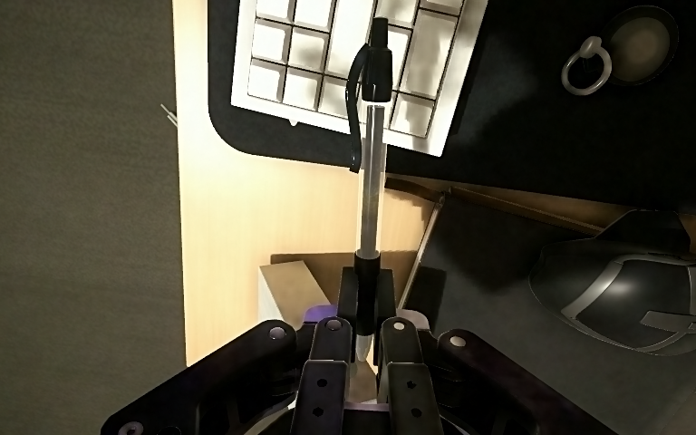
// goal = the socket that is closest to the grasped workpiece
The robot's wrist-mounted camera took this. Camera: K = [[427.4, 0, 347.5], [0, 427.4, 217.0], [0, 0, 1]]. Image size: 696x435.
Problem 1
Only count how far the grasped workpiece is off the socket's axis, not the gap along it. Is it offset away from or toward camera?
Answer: Toward
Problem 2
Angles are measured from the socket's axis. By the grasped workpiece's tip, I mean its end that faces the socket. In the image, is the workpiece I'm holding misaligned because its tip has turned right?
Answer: Yes
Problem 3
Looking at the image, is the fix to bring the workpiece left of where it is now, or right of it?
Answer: The fix is to bring it left.
